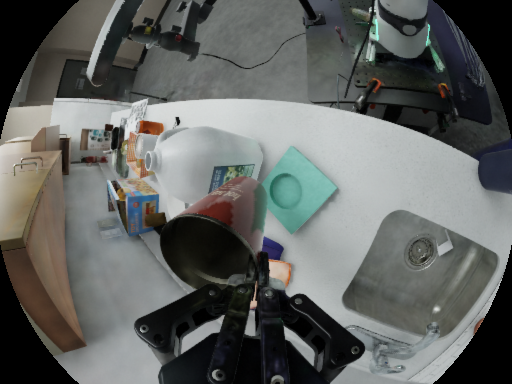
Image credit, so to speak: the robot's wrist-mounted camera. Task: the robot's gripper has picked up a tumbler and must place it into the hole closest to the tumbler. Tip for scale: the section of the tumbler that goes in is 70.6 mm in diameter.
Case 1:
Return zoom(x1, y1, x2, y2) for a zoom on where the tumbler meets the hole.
zoom(120, 140, 350, 370)
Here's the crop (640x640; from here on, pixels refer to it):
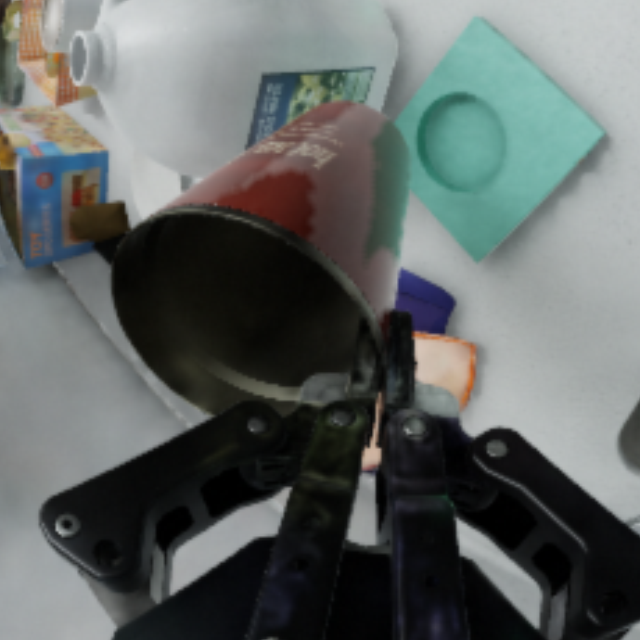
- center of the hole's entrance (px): (459,142)
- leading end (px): (347,163)
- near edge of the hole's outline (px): (505,133)
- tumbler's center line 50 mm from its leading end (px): (320,206)

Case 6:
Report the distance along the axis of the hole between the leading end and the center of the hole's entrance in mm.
Unclear at this size: probably 129 to 168 mm. A closer look would help.
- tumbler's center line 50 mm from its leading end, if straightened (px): (278,176)
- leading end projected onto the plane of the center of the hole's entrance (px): (460,141)

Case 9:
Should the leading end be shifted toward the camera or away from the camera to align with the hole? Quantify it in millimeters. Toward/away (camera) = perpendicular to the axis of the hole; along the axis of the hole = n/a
Hard to tell from this view: somewhere between 3 mm toward and 7 mm away. A closer look or another angle would help.

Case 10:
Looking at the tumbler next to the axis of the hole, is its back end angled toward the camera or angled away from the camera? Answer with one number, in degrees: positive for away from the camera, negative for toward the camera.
-20.0

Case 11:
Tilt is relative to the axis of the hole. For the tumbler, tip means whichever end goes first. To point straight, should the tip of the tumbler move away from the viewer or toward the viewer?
toward

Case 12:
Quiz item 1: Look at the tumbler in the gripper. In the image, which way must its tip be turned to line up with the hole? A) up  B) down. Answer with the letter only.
B

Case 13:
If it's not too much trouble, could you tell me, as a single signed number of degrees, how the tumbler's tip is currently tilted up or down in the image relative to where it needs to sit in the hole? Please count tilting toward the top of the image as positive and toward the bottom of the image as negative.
+18.8°
